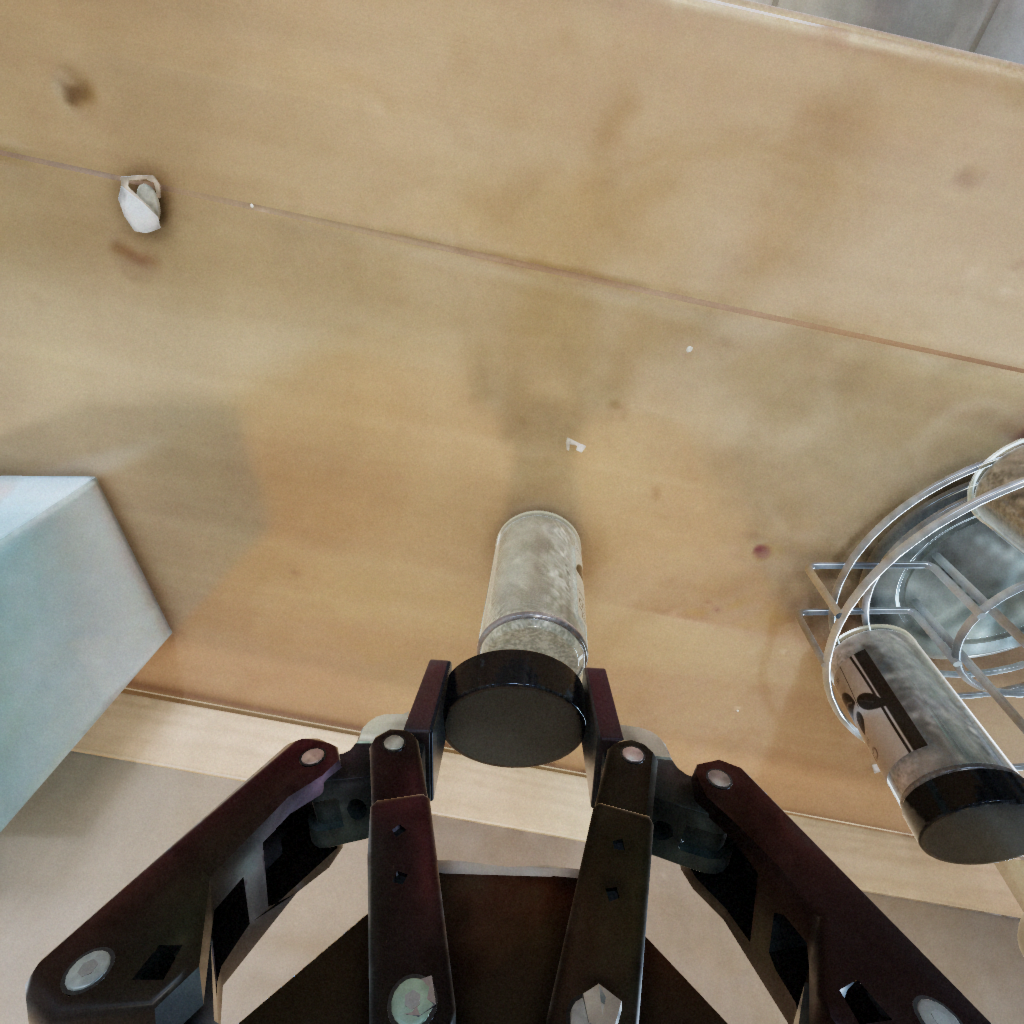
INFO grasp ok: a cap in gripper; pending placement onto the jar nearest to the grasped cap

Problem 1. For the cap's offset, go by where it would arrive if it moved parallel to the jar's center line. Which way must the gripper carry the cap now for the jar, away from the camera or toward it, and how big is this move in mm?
Away from the camera, 16 mm.
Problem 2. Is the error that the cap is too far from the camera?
No
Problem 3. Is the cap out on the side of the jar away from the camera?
No
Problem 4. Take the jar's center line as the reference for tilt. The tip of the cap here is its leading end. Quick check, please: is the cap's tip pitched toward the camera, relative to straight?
Yes
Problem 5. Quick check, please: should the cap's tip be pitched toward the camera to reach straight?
No
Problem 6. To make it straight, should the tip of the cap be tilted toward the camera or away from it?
The tip should be tilted 5° away from the camera.
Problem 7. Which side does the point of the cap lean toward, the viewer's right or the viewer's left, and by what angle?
The viewer's left, 3°
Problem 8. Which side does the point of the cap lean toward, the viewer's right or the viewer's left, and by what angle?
The viewer's left, 3°
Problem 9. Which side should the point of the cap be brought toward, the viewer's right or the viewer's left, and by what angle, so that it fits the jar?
The viewer's right, 3°
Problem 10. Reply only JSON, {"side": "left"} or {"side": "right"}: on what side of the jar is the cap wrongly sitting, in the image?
{"side": "left"}
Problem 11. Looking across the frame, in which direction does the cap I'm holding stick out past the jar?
To the left.
